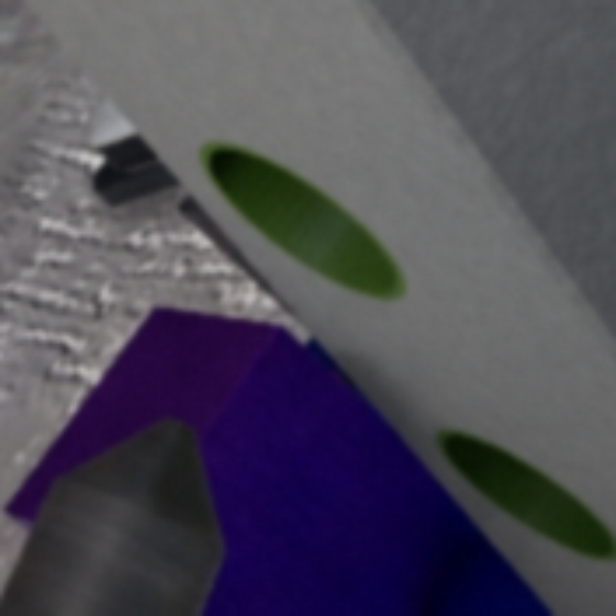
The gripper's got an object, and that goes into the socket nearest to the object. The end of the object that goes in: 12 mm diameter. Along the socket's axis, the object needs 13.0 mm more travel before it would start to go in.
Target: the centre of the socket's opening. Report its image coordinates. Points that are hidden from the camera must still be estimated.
(301, 222)

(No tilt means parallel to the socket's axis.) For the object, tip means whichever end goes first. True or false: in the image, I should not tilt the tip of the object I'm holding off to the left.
True

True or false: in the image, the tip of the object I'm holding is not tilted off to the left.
False

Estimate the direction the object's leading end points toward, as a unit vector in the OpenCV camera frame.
[0.36, -0.85, 0.39]

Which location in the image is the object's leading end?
(179, 423)

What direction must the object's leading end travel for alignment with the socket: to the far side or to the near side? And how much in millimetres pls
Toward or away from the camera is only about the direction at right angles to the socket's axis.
9.5 mm to the near side

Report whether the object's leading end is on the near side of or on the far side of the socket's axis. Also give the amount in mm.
9.5 mm to the far side
